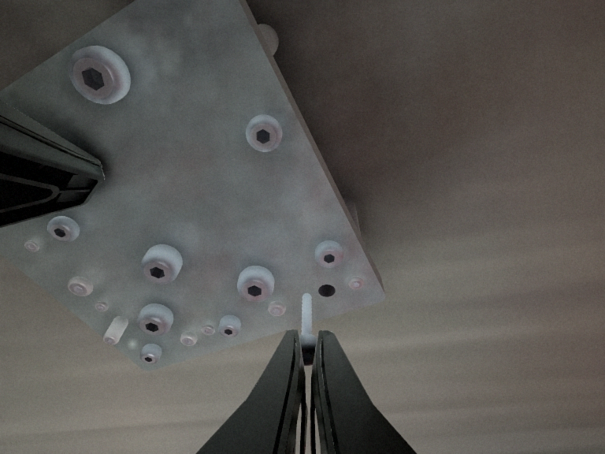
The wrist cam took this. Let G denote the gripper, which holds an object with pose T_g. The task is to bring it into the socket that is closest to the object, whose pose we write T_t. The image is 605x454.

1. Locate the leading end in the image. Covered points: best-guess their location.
(306, 296)
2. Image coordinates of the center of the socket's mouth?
(326, 290)
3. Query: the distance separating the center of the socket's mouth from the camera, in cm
12.9 cm
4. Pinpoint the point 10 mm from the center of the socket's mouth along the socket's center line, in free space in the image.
(327, 311)
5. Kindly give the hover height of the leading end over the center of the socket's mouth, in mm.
5.2
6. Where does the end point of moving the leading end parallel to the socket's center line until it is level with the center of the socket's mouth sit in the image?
(307, 285)
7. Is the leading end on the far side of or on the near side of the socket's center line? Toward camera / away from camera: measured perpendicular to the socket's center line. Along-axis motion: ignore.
near side
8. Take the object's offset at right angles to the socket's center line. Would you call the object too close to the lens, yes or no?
Yes
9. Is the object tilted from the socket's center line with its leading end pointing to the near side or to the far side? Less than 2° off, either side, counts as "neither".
far side
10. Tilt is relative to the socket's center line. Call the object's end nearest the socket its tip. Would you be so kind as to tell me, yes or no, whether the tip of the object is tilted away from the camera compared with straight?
Yes
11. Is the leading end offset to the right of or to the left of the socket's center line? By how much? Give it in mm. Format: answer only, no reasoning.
7.0 mm left
